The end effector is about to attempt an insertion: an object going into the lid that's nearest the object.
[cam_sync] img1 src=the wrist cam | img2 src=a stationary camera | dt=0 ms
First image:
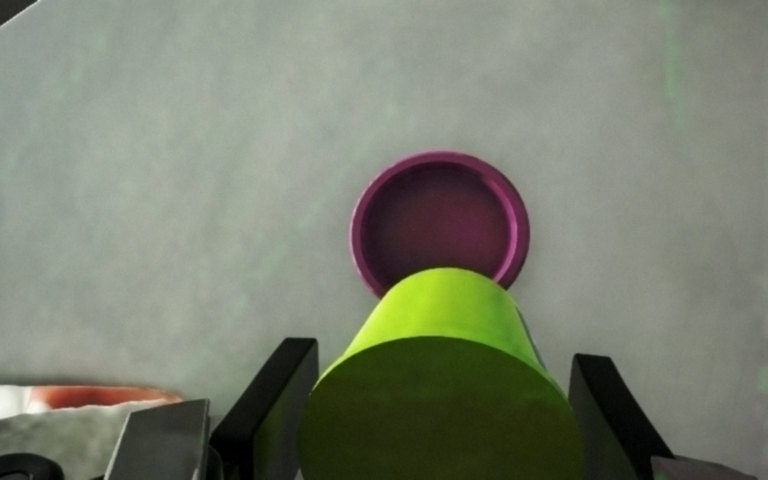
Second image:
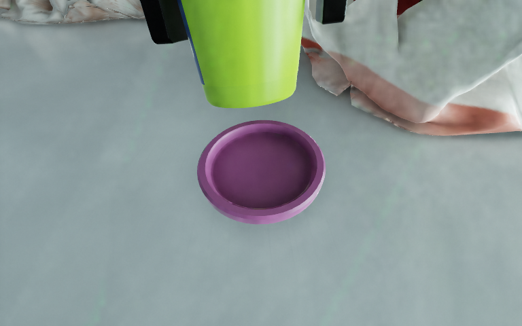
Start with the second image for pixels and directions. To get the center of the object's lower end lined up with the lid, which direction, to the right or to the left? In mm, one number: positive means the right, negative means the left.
+1.2
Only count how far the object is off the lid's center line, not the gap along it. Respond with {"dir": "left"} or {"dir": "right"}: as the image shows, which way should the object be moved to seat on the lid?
{"dir": "right"}
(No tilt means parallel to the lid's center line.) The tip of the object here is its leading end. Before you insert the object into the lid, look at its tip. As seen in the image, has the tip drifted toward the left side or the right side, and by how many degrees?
The right side, 1.8 degrees
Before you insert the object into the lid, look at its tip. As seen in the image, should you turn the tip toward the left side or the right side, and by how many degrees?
The left side, 1.8 degrees
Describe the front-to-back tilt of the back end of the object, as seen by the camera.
Leaning away from the camera
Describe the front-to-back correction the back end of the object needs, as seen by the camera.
Leaning toward the camera
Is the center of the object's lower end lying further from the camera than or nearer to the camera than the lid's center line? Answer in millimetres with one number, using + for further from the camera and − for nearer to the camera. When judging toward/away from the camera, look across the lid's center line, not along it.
+27.0
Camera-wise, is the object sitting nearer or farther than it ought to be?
farther
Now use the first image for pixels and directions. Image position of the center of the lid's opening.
(436, 233)
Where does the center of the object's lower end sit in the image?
(447, 332)
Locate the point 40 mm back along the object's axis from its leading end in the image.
(446, 432)
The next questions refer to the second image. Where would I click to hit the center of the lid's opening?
(260, 160)
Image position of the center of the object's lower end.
(251, 94)
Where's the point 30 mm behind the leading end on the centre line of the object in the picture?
(239, 8)
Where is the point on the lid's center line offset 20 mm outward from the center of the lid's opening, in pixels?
(257, 124)
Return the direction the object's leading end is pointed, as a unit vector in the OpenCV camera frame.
[0.11, 0.84, 0.54]
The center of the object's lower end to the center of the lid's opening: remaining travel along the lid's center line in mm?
11.3 mm
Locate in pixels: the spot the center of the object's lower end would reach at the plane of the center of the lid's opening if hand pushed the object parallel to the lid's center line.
(253, 114)
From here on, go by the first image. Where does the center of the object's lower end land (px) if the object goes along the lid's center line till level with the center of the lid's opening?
(450, 329)
